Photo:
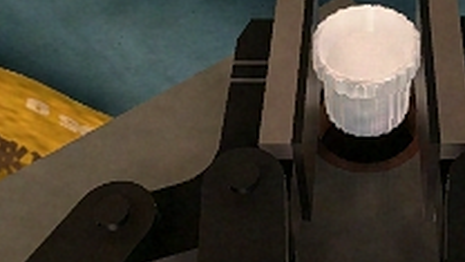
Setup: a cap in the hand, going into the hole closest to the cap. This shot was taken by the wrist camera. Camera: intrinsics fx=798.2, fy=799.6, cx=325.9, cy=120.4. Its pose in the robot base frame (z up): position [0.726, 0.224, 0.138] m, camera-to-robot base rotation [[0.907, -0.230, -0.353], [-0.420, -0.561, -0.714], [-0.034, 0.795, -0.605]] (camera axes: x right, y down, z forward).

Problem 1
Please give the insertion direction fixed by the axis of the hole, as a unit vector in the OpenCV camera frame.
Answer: [0.05, 0.61, 0.79]

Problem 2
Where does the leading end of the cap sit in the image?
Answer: [367, 105]

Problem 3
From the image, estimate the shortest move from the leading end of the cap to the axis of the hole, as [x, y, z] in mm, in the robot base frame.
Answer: [-0.2, 0.1, -4.9]

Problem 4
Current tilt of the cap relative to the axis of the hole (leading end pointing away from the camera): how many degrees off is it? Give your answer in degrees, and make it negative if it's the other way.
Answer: 0

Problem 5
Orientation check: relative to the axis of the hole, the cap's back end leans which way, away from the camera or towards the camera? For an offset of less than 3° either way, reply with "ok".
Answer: ok

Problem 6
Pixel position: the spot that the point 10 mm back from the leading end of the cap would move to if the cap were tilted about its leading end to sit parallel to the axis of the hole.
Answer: [366, 70]

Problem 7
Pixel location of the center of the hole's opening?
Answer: [366, 120]

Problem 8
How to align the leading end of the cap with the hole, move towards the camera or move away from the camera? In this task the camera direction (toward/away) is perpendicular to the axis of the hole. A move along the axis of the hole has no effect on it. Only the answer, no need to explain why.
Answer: away

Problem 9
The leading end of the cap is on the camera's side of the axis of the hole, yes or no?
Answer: yes

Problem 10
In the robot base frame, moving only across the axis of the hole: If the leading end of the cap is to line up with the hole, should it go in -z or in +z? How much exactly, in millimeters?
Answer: 4.9 mm -z

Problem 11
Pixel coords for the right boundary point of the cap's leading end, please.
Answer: [408, 104]

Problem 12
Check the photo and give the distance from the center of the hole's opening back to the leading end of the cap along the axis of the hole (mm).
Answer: 11.3

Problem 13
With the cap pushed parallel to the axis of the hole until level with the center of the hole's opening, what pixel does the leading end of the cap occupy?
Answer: [367, 140]

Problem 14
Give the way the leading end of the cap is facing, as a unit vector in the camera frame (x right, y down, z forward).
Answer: [0.05, 0.61, 0.79]

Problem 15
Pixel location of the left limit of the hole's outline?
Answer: [315, 121]

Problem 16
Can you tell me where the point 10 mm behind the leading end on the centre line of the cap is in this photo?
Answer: [366, 70]

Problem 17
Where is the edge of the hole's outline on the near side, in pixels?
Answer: [367, 163]

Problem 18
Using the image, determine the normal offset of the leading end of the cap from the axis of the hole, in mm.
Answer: 4.9
